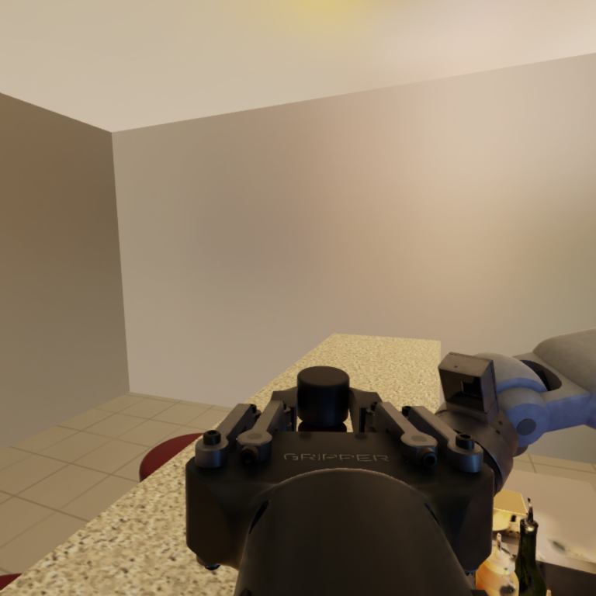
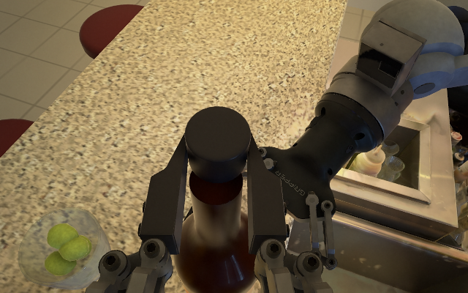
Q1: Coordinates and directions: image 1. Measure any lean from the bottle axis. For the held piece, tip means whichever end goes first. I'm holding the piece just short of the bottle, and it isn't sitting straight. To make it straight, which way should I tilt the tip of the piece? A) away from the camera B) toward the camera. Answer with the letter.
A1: B

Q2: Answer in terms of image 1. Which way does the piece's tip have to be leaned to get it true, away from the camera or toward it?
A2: Toward

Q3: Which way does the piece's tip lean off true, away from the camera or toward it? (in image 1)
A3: Away

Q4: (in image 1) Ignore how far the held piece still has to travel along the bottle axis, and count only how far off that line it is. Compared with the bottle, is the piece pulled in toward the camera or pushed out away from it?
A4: Pushed out

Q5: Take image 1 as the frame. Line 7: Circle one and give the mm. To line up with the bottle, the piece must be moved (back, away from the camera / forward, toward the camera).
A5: Forward, toward the camera, 12.1 mm

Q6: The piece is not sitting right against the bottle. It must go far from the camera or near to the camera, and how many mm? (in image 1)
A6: Near to the camera, by 12.1 mm.
